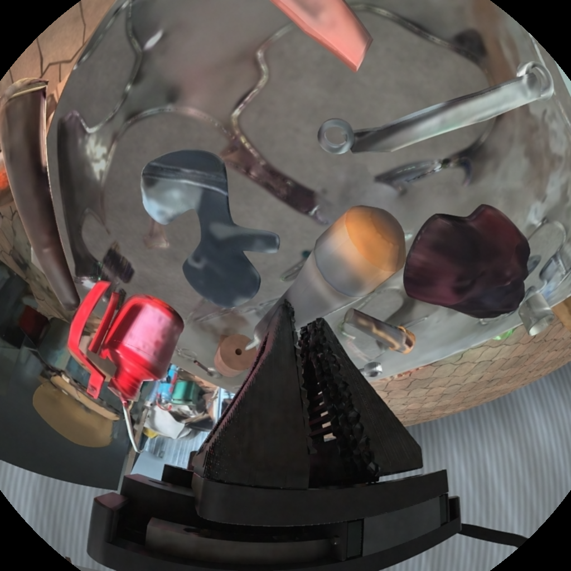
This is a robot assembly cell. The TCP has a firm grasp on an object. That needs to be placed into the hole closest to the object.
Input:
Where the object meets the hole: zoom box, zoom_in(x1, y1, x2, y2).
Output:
zoom_in(180, 310, 280, 410)
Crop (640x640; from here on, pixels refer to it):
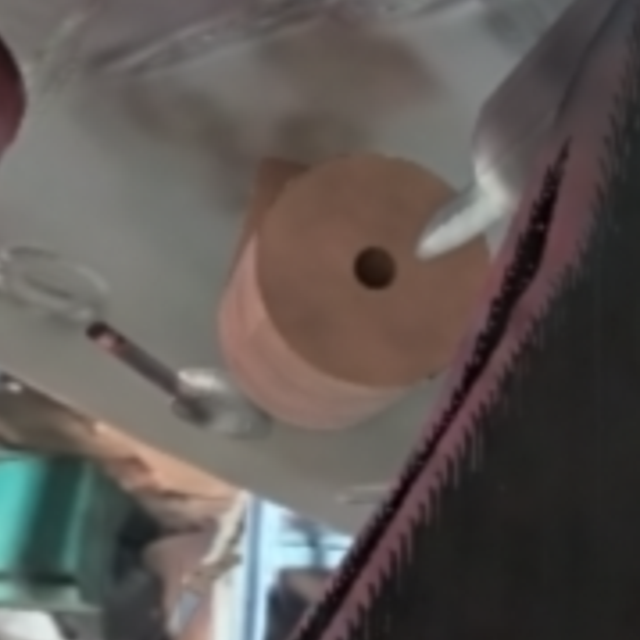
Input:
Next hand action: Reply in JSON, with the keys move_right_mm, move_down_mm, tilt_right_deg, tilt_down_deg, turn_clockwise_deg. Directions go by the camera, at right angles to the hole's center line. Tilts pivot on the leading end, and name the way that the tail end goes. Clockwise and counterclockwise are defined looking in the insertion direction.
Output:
{"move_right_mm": -3.8, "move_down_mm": -0.8, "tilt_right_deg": 1, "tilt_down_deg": -4, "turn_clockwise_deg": 0}
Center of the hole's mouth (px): [375, 268]
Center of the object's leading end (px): [422, 250]
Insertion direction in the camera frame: [-0.37, 0.46, 0.81]
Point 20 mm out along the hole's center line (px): [400, 241]
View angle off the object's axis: 15 degrees
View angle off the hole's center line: 17 degrees
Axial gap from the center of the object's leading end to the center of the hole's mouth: 19.1 mm
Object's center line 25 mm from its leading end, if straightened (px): [462, 211]
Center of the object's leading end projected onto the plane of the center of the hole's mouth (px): [397, 276]
